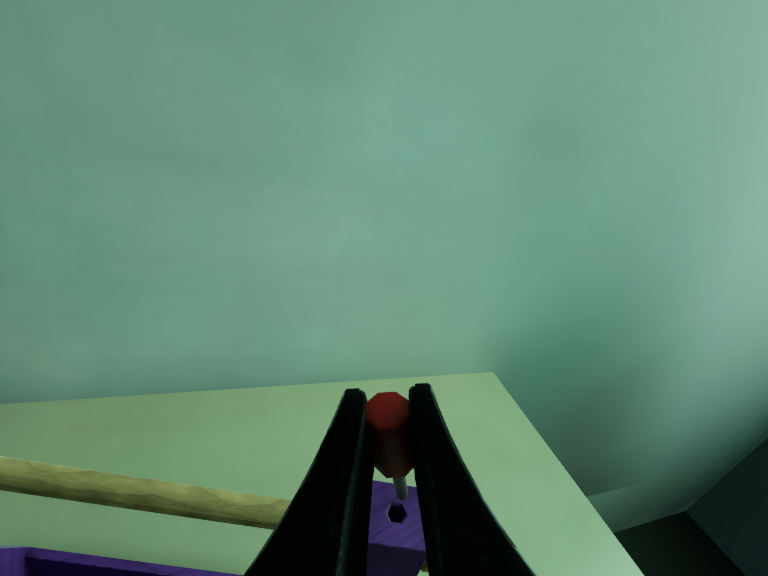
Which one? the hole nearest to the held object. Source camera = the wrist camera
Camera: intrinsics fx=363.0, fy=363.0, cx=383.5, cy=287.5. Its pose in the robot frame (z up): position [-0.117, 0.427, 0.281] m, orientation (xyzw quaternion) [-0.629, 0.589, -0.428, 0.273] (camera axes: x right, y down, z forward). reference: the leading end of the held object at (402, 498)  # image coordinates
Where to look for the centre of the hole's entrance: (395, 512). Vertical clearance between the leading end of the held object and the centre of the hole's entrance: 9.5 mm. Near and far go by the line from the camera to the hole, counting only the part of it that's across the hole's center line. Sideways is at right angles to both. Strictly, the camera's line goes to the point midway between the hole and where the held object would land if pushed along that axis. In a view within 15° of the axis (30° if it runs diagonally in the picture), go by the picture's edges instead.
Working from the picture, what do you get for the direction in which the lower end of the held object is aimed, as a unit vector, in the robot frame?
[0.05, -0.34, -0.94]
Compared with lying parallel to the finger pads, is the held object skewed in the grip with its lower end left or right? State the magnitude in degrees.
right, 1.1°
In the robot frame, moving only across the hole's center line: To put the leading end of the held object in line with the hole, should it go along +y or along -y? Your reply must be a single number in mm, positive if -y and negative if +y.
-0.2
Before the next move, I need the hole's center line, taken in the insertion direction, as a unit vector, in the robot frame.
[0.00, 0.00, -1.00]
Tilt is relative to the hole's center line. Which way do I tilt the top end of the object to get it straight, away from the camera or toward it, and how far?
Away from the camera, 11.9 degrees
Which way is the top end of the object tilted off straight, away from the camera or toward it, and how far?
Toward the camera, 11.9 degrees
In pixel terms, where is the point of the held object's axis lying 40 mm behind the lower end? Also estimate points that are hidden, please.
(389, 426)
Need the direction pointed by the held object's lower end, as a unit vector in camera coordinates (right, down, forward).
[0.12, 0.83, 0.55]
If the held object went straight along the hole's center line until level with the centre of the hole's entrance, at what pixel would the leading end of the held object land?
(396, 513)
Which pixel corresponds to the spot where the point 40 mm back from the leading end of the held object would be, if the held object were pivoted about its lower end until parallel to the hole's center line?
(436, 420)
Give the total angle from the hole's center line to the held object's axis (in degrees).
19.8°
